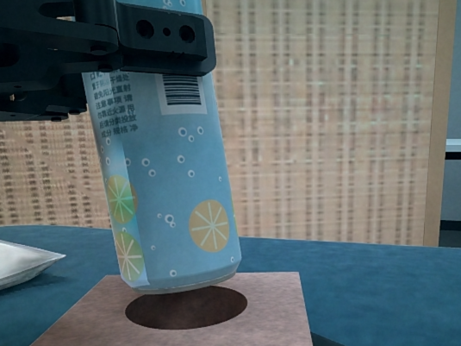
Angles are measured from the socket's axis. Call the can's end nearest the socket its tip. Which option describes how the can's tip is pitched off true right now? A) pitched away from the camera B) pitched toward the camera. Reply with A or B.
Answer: B
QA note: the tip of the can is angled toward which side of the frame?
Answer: Right
